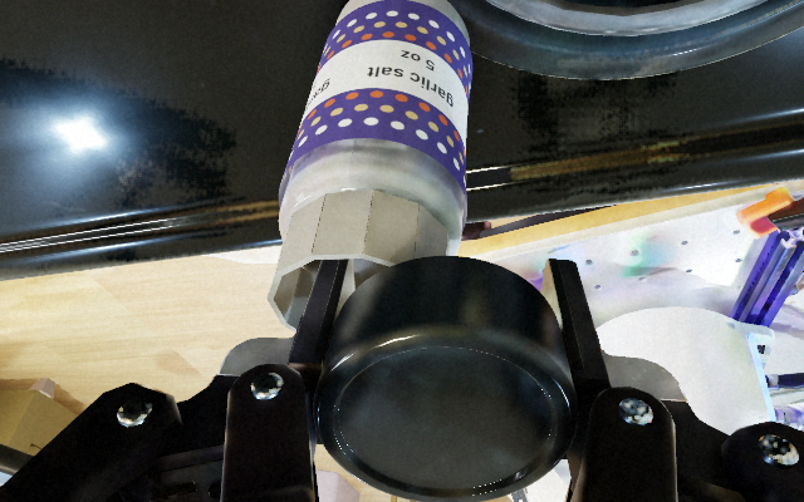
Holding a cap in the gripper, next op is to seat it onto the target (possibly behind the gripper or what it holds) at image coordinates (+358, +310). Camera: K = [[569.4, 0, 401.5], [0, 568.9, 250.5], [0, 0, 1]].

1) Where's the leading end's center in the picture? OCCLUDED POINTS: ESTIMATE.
[447, 345]

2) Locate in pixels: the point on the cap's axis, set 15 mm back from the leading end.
[445, 402]

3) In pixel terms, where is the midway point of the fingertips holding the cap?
[447, 283]

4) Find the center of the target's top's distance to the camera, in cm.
12.4 cm

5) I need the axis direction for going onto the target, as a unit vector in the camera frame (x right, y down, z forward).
[0.09, -0.77, 0.63]

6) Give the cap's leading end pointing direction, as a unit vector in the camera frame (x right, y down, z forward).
[0.09, -0.54, 0.84]

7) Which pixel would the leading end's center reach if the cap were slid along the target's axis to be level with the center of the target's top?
[449, 309]

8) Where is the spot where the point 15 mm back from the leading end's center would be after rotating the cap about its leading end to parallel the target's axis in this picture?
[444, 417]

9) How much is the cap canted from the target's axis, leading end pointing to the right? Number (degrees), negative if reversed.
1.3

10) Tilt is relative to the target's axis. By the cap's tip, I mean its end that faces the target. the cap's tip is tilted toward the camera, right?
no

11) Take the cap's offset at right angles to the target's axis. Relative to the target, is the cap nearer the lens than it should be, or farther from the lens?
Nearer

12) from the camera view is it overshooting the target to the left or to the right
to the right
